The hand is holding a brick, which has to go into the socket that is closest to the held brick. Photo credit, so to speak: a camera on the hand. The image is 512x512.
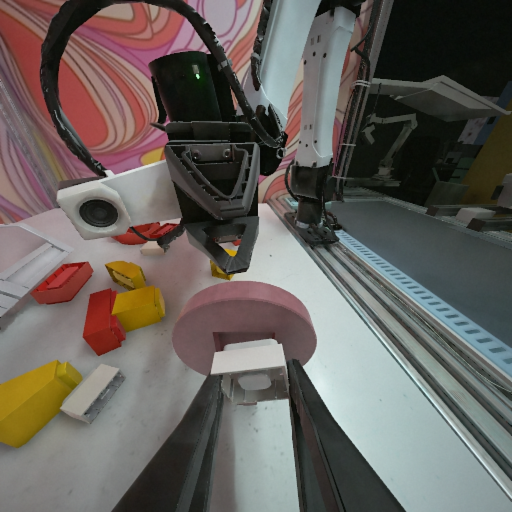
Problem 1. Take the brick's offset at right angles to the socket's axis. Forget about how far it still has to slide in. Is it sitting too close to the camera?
Yes
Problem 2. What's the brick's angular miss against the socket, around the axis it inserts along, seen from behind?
12 degrees counterclockwise
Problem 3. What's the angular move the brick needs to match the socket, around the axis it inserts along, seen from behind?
12 degrees clockwise
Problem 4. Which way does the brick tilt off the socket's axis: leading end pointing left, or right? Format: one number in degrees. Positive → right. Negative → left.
0
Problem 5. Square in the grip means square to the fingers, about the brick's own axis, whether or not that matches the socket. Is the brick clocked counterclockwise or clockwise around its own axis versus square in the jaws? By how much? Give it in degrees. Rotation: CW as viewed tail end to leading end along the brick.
12 deg counterclockwise
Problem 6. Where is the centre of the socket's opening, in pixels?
[244, 350]
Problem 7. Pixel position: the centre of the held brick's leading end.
[254, 356]
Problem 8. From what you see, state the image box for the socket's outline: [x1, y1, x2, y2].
[212, 332, 275, 365]
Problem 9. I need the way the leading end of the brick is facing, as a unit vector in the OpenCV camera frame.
[-0.01, -0.52, 0.86]
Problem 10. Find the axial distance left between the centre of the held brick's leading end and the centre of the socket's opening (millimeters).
5.7
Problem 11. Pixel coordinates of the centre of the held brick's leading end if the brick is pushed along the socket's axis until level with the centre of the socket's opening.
[254, 345]
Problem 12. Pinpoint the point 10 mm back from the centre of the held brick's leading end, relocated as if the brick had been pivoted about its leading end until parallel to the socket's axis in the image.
[254, 377]
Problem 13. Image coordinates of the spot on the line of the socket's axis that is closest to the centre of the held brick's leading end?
[244, 360]
